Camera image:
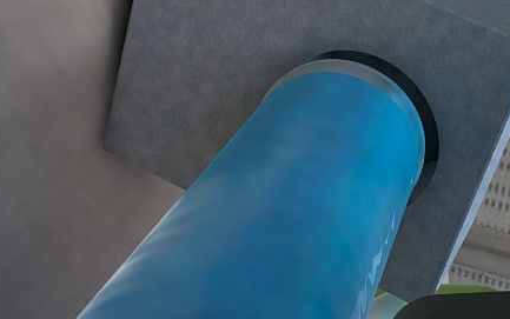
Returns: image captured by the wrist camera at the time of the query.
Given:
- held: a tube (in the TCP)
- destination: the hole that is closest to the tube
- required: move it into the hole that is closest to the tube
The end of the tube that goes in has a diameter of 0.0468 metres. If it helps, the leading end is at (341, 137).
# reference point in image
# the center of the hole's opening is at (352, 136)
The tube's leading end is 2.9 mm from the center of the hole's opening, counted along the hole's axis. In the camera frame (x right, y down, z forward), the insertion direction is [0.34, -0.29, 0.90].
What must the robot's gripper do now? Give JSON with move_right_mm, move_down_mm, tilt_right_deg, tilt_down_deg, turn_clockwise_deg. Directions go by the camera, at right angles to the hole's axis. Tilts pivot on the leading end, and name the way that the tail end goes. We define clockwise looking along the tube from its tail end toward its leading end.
{"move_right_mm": 2.1, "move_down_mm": 0.6, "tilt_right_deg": -8, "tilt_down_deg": -4, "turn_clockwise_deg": 0}
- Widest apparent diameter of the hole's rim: 178 px
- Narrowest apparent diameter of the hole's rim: 155 px
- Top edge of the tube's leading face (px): (339, 57)
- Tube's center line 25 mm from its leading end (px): (317, 180)
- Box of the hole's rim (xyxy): [272, 50, 439, 218]
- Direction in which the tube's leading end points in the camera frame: [0.21, -0.36, 0.91]
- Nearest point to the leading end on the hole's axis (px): (348, 140)
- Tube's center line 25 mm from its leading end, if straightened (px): (304, 172)
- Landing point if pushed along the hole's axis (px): (345, 133)
